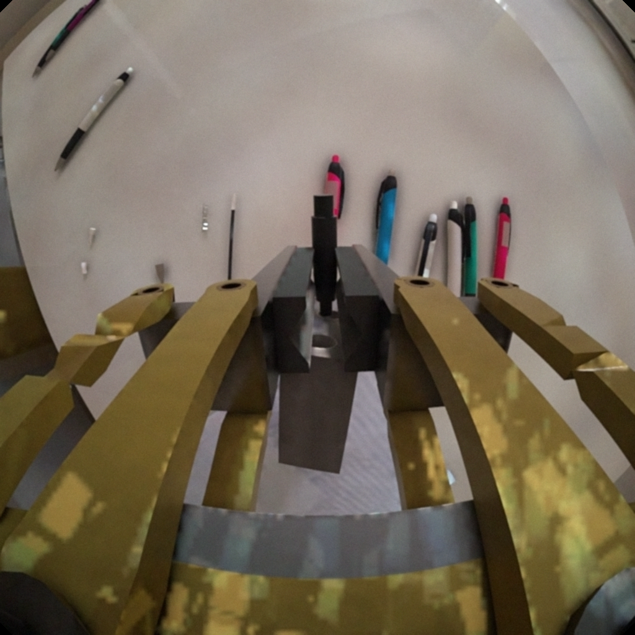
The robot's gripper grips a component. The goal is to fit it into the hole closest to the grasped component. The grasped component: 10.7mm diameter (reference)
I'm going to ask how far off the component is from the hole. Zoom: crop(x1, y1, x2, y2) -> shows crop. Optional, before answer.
crop(270, 210, 380, 320)
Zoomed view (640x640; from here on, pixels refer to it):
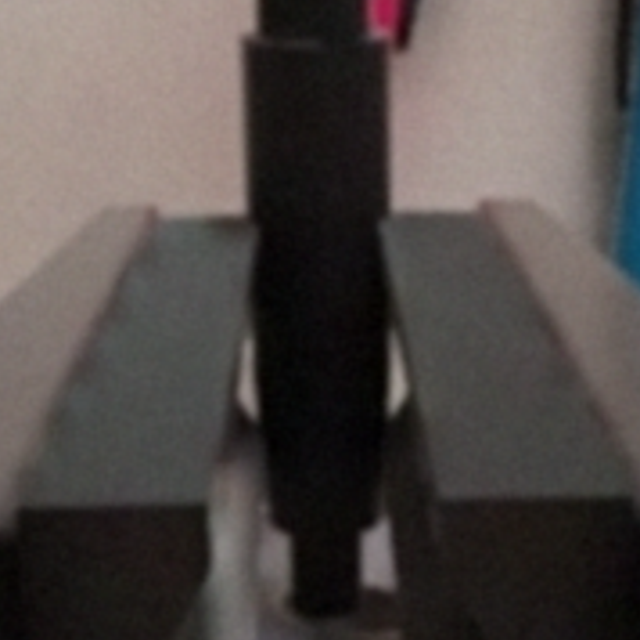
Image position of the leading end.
(326, 603)
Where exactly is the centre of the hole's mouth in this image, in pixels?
(354, 607)
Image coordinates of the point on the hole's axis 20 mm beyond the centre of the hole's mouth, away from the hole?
(378, 366)
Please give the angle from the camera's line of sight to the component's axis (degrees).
64°
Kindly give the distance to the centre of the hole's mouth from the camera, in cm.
14.3 cm
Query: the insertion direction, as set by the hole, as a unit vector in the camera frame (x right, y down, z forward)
[-0.08, 0.93, 0.35]
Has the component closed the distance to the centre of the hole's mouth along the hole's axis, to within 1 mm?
yes
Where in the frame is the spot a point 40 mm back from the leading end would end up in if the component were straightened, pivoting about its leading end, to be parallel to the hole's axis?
(373, 98)
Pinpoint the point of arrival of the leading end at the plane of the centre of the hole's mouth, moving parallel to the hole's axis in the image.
(325, 612)
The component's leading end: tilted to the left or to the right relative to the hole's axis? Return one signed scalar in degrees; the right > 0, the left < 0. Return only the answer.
6
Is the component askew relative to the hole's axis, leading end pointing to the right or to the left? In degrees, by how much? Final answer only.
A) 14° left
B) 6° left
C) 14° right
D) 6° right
D
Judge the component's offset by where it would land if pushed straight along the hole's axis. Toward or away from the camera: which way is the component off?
Toward the camera
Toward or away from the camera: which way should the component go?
Away from the camera
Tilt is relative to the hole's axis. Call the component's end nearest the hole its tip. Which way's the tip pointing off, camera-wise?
Away from the camera.
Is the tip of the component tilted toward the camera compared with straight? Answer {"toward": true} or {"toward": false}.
{"toward": false}
